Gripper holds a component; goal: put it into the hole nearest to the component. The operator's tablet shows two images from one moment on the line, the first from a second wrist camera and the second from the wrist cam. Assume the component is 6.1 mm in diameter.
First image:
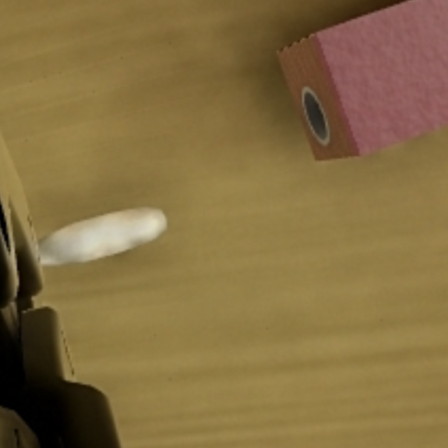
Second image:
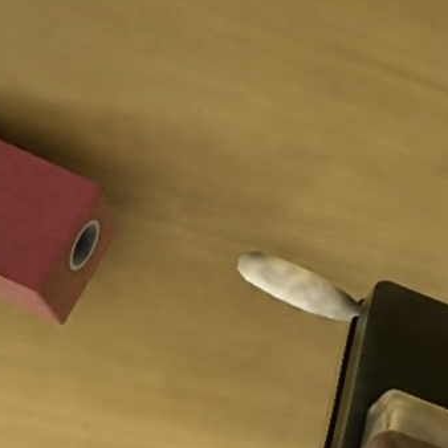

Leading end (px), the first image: x=166, y=218
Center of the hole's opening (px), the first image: x=315, y=116
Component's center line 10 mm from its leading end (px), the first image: x=103, y=235
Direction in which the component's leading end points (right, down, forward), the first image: [0.96, -0.27, 0.05]
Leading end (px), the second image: x=238, y=259
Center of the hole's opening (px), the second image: x=84, y=245
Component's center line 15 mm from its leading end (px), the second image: x=321, y=297
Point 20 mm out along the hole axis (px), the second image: x=192, y=293
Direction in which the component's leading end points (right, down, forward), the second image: [-0.91, -0.41, -0.09]
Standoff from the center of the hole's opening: 25.5 mm
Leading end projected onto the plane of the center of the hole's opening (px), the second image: x=95, y=194
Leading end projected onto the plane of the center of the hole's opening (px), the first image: x=319, y=163

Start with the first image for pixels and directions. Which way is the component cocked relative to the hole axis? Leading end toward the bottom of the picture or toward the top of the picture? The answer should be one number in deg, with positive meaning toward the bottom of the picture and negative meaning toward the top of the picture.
3.7

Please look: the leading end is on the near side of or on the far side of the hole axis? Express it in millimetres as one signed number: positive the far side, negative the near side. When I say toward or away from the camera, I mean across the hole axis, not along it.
6.7

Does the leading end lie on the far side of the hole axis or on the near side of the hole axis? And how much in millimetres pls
6.7 mm to the far side

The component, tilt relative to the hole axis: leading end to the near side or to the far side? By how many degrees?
0.7 degrees to the near side

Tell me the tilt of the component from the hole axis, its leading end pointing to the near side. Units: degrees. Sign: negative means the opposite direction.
0.7
